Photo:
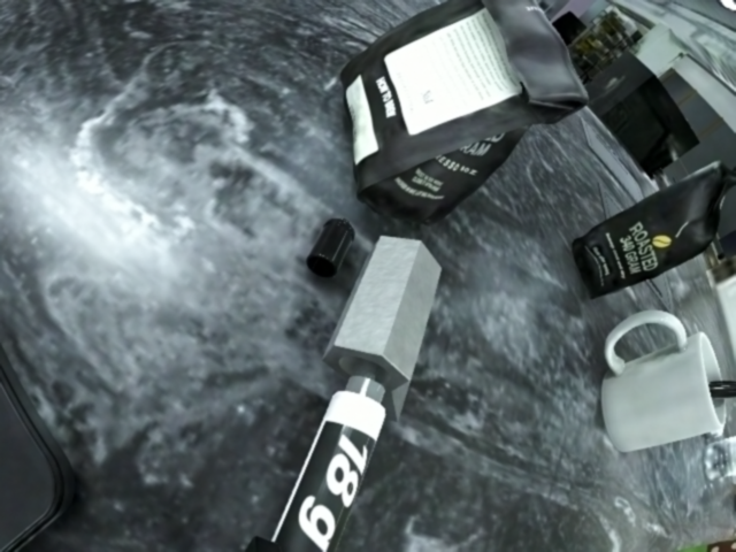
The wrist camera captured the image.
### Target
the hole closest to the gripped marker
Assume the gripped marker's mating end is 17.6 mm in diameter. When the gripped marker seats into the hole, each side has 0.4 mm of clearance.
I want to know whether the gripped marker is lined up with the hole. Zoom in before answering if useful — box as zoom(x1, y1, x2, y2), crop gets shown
zoom(230, 282, 500, 552)
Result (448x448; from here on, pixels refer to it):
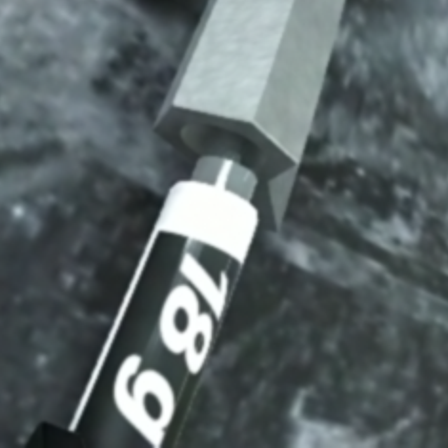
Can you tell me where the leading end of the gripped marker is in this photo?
(234, 152)
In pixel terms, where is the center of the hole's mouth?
(222, 147)
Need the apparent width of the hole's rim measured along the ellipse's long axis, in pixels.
90
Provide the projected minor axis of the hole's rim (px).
35
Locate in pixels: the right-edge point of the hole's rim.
(265, 162)
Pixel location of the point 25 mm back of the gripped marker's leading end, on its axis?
(190, 267)
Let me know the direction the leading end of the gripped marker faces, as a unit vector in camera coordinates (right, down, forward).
[0.32, -0.73, 0.60]
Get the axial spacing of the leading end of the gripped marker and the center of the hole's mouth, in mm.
1.9
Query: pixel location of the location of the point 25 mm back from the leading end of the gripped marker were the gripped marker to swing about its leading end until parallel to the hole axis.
(191, 267)
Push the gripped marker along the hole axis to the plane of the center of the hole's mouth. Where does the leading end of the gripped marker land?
(237, 143)
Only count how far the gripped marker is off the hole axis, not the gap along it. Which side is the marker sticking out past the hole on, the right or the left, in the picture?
right
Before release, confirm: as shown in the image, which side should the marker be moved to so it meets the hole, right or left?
Left
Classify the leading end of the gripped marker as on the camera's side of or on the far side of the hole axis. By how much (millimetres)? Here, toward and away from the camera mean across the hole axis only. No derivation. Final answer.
4.2 mm to the camera's side
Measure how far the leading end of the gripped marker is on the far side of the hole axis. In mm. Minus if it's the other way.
-4.2
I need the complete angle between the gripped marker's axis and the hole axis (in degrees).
1
